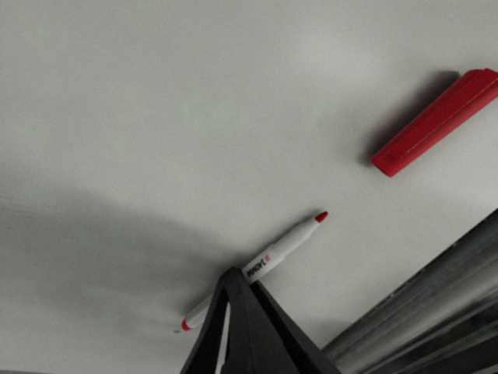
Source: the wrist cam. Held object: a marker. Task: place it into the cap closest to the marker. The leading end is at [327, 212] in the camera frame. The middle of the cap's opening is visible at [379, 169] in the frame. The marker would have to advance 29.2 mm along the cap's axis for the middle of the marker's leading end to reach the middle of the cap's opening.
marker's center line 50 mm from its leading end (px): [261, 265]
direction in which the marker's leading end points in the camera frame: [0.64, -0.68, -0.37]
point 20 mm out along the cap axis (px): [341, 200]
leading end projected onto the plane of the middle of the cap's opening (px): [379, 169]
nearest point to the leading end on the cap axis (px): [326, 213]
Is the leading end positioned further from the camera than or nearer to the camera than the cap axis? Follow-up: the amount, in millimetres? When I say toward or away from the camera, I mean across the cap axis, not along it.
Unclear from this view: probably between 14.0 mm nearer and 16.0 mm further. A closer look or another angle would help.
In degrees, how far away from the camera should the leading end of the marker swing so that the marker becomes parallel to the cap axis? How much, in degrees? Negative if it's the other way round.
-4
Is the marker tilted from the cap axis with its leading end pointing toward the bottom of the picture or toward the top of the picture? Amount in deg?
down, 1 deg
